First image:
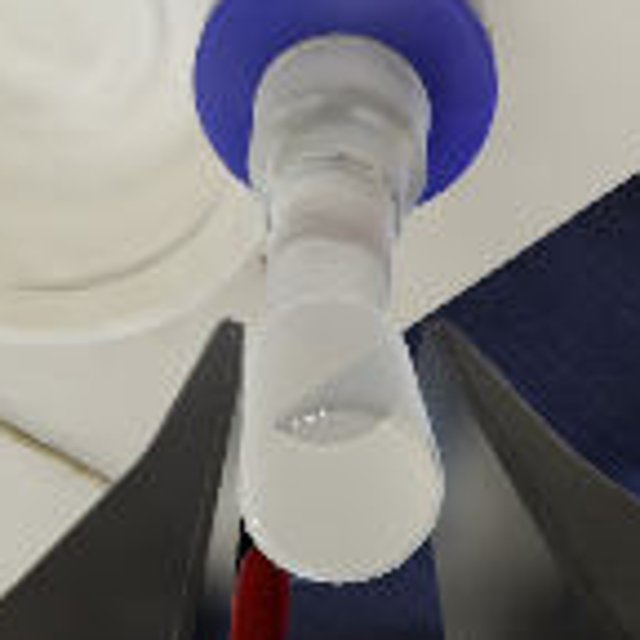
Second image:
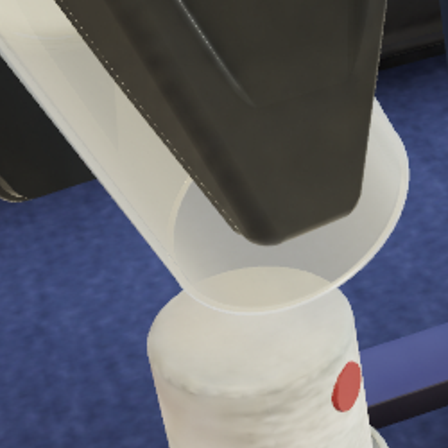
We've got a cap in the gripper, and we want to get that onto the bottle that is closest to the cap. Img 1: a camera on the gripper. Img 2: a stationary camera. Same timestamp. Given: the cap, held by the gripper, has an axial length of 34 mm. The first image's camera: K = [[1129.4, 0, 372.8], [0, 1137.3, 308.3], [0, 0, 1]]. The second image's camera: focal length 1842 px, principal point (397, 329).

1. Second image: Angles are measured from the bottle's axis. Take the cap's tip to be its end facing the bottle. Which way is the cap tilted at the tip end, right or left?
Right
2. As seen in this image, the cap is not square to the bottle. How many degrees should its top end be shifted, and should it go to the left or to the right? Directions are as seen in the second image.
17 degrees, to the right
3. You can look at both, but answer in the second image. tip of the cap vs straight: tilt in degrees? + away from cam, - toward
+14°
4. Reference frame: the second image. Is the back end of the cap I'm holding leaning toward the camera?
Yes.
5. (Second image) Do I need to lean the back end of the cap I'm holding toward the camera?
No.
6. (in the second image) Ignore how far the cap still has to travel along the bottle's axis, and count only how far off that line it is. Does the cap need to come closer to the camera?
Yes.
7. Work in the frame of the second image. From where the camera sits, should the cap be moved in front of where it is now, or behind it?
in front
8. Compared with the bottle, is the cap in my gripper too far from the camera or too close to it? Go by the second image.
It's too far from the camera.
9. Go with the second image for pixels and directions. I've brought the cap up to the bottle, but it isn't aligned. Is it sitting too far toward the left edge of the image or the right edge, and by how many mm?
The right edge, 5 mm
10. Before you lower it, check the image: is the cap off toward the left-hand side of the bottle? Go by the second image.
No
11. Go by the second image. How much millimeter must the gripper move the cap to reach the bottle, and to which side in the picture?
5 mm to the left
